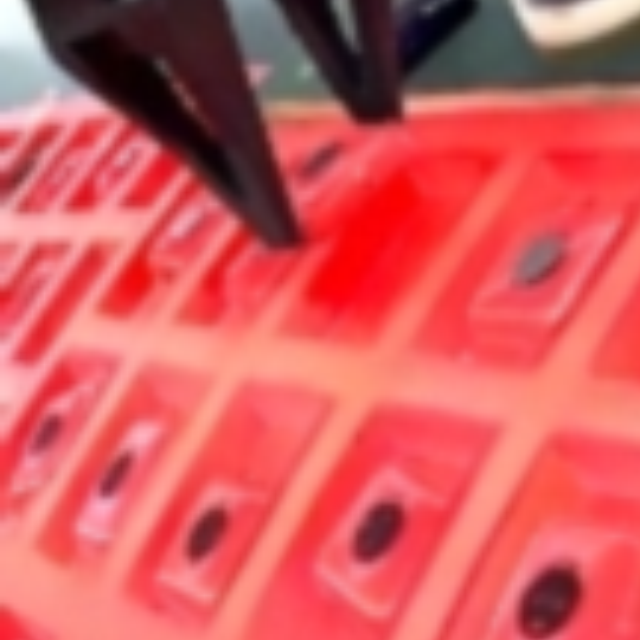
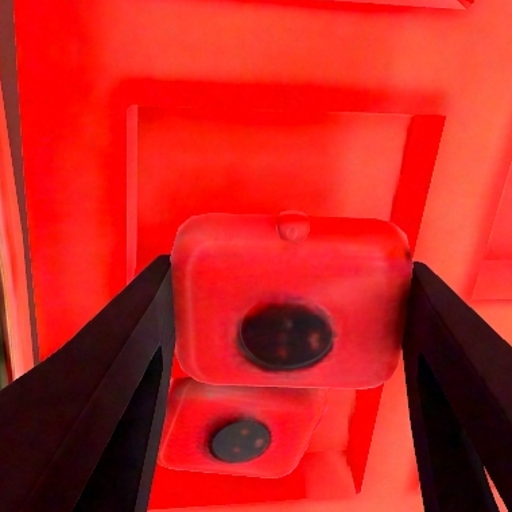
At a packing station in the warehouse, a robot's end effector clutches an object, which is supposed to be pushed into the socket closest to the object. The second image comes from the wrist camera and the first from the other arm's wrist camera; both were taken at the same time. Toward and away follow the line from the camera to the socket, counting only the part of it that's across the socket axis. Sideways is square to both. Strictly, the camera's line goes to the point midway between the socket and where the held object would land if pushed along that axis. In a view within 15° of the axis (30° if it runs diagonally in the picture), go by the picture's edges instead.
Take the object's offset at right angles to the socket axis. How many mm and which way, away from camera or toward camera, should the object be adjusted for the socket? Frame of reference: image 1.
4.7 mm toward the camera.
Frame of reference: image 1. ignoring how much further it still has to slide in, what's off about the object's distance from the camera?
it's too far
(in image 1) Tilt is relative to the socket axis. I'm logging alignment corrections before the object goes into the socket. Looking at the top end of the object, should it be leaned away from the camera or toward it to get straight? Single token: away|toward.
toward
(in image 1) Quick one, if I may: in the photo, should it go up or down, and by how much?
Up, 2.2 mm
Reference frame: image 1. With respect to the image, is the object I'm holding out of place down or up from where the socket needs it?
down
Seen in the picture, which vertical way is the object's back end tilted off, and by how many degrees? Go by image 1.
Up, 7.6°
